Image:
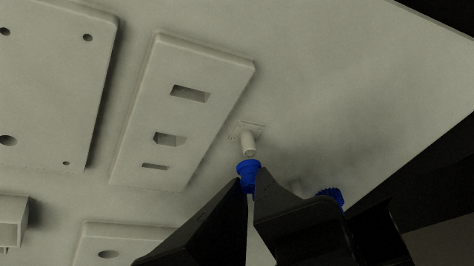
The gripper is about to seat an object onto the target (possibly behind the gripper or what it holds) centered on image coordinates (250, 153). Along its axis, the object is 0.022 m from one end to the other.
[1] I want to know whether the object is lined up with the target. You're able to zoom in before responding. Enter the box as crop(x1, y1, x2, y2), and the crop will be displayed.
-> crop(200, 130, 300, 230)
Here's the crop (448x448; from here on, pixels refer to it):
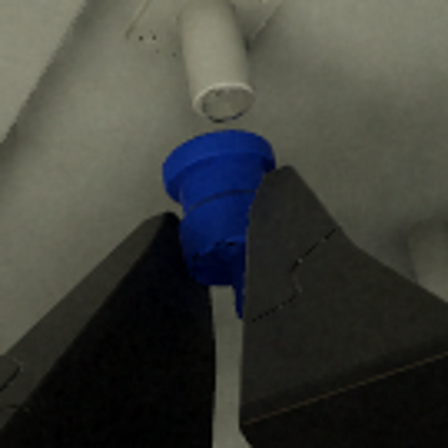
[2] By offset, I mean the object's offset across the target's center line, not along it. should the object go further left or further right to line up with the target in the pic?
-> further right
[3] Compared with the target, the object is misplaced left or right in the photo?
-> Left
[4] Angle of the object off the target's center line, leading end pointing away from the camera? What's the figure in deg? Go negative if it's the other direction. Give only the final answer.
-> -5
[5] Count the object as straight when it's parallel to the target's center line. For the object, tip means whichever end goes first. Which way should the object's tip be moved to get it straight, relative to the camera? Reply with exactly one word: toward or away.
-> away
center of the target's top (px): [224, 103]
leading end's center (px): [216, 158]
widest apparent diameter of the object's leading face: 113 px
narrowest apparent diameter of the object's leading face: 55 px
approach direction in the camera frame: [-0.13, -0.75, 0.65]
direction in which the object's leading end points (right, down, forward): [-0.18, -0.80, 0.57]
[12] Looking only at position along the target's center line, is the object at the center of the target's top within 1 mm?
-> no
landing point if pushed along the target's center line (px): [206, 108]
